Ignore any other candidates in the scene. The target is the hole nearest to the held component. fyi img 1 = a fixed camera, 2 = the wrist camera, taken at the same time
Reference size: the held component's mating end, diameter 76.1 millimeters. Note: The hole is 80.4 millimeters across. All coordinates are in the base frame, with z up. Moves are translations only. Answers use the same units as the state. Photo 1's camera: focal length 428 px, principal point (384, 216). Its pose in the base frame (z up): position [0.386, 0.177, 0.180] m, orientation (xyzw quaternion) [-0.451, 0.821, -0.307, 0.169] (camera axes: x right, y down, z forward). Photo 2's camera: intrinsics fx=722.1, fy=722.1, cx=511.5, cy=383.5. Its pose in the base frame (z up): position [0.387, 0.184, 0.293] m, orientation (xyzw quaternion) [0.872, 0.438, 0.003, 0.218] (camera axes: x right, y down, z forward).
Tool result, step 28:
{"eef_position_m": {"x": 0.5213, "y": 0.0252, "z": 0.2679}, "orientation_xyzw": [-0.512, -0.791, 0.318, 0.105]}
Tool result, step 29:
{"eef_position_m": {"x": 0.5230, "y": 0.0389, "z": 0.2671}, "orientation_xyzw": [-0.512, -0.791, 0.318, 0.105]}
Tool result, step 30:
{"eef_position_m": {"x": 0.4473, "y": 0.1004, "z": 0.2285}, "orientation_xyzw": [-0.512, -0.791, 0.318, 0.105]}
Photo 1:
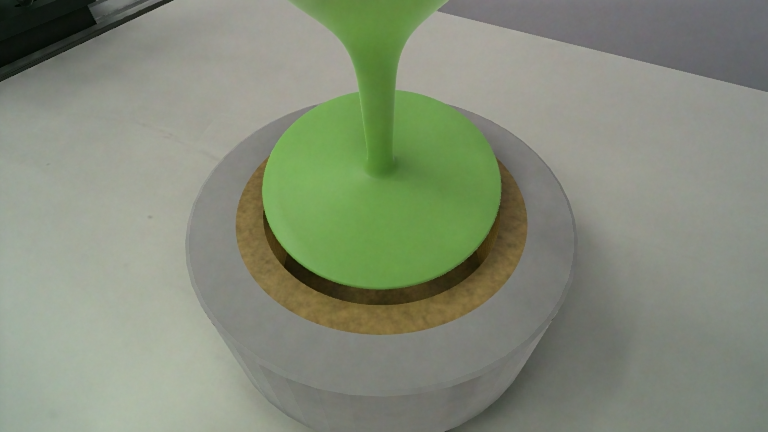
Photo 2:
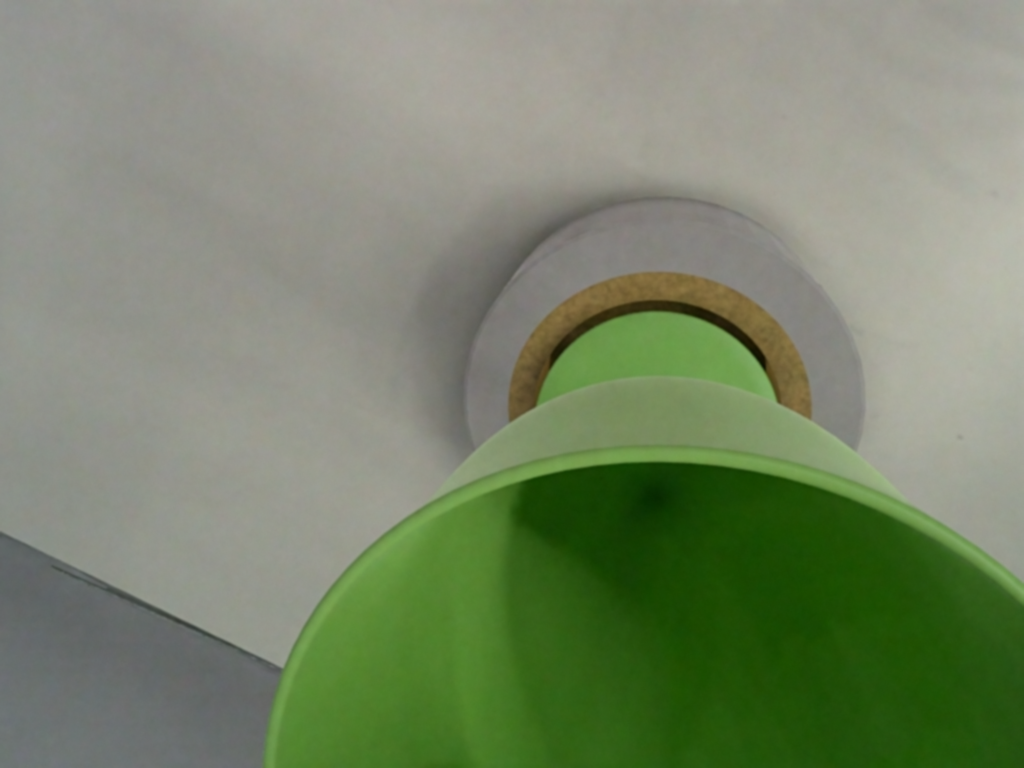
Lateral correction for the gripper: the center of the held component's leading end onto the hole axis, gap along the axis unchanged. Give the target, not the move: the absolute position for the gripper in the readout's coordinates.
{"x": 0.4477, "y": 0.1001, "z": 0.2285}
